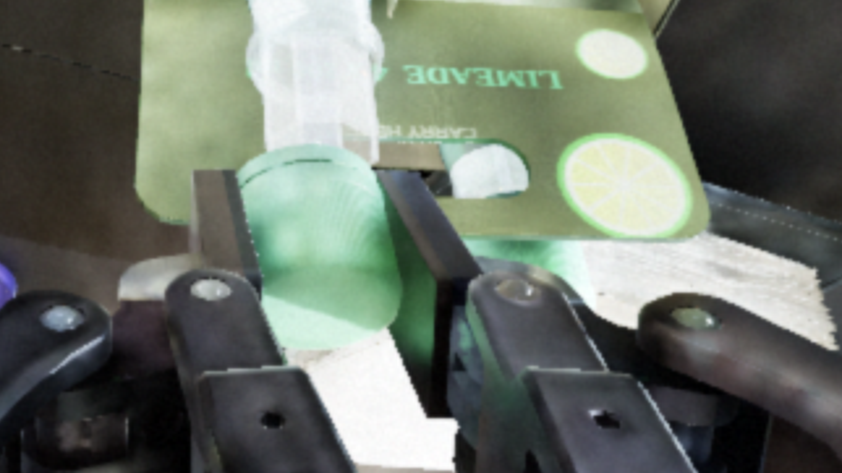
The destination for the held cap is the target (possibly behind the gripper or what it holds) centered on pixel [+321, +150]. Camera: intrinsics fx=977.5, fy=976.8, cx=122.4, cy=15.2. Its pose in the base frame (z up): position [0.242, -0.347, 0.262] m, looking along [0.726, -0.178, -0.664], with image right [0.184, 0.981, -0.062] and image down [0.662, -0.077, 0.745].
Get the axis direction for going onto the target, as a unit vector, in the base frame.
[0.00, 0.00, -1.00]

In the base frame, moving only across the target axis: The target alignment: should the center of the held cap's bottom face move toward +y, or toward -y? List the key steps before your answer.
Move to the right ≈ 3.9 mm, along [0.00, 1.00, 0.00]
Move further from the camera ≈ 0.2 mm, along [1.00, 0.00, 0.00]
y: 3.9 × 1.0 + 0.2 × 0.0 = 3.9 mm
So: +y

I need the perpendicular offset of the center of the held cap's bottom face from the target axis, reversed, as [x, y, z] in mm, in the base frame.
[0.2, 3.9, 0.0]

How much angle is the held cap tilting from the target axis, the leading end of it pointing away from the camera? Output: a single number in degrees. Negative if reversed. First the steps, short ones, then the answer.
If it were straight, the held cap would be seen about 58° from end-on
It's seen about 52° from end-on
Its rear end leans 58 - 52 = 6° nearer to the camera, so its leading end points further from the camera
So: +6

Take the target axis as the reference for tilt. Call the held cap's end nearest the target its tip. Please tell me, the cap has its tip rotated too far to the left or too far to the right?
Too far to the left.

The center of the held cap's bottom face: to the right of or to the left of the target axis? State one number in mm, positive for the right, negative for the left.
-3.9

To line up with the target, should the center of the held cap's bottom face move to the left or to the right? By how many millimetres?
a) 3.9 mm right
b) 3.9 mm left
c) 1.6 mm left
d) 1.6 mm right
a

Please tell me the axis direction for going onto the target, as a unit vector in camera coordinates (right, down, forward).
[0.06, -0.75, 0.66]

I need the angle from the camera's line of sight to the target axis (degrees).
56°

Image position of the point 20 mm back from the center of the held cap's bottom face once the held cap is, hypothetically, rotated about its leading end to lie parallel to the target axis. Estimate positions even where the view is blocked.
(309, 303)
